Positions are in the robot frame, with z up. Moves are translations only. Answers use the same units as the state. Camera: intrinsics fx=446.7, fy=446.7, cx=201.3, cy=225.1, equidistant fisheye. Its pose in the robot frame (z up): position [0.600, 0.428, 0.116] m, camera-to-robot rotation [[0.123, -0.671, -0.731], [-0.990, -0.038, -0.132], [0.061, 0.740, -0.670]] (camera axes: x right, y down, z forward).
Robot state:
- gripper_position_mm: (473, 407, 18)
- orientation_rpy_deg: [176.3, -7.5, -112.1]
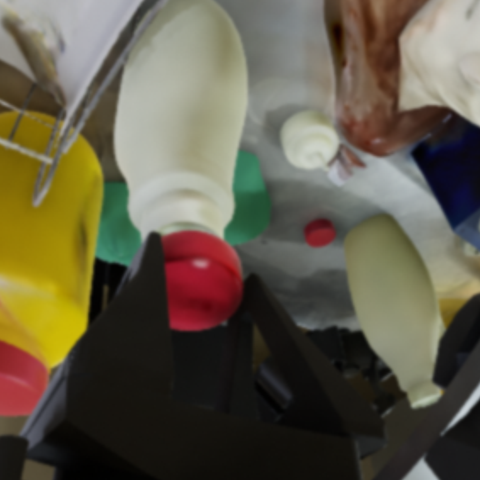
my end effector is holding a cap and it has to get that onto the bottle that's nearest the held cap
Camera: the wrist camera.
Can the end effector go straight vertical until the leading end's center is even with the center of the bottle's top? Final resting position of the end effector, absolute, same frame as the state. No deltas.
(473, 407, 4)

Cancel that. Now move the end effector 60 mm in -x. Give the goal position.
(413, 407, 18)
